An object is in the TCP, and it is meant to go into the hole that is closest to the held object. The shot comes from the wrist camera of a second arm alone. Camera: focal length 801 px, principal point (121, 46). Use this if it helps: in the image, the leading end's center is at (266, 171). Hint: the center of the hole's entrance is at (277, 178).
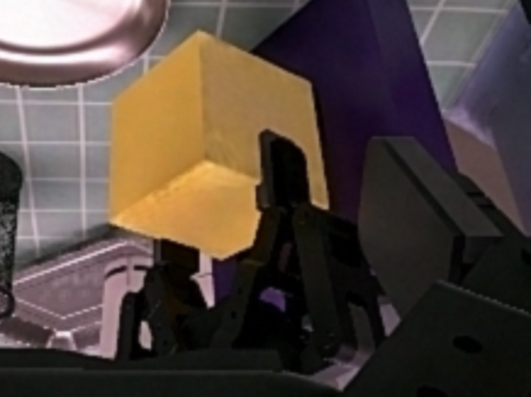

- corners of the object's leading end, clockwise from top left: (214, 142), (311, 81), (331, 208), (221, 261)
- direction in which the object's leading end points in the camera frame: [0.81, 0.37, 0.45]
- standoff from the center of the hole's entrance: 10 mm
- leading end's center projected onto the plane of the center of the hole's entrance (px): (281, 177)
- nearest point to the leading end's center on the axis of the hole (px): (262, 173)

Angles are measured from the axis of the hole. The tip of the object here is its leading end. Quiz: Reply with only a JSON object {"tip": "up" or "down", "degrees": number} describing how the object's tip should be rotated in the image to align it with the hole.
{"tip": "up", "degrees": 3}

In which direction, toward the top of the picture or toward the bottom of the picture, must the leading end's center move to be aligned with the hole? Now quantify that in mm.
down, 2 mm

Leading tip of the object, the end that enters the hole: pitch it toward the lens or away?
Toward the lens

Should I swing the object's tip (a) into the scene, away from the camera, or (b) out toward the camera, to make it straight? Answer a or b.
b
